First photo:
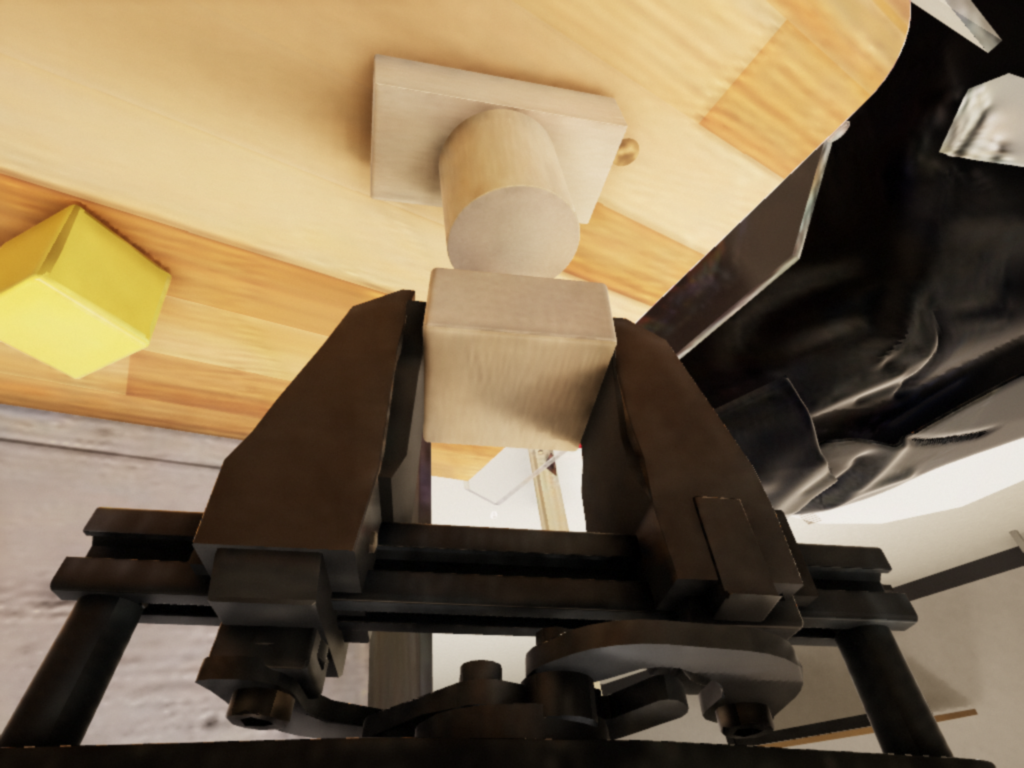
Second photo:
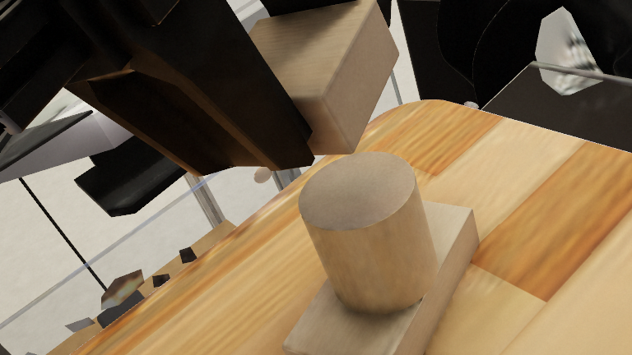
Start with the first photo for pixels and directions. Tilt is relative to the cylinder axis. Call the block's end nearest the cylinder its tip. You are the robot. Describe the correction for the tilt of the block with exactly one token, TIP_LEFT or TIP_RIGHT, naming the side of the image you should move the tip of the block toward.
TIP_LEFT

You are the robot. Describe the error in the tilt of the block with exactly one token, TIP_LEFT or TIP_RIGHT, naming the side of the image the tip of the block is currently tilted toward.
TIP_RIGHT

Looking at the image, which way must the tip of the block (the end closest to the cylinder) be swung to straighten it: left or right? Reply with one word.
left

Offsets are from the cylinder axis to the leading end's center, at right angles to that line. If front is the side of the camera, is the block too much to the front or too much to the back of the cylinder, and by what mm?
Too much to the front, 0.8 mm.

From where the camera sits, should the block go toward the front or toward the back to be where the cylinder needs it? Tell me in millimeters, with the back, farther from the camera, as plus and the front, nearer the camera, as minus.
+0.8 mm

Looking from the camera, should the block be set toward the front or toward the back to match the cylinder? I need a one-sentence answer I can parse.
It should be set toward the back.

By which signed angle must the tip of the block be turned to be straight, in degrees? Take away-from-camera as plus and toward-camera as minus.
-6°

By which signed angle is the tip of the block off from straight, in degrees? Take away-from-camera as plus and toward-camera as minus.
+6°

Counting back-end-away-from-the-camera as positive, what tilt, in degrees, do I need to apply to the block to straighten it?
6 degrees

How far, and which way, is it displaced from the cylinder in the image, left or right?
4.4 mm left

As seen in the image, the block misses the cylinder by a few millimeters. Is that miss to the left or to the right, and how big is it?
To the left, 4.4 mm
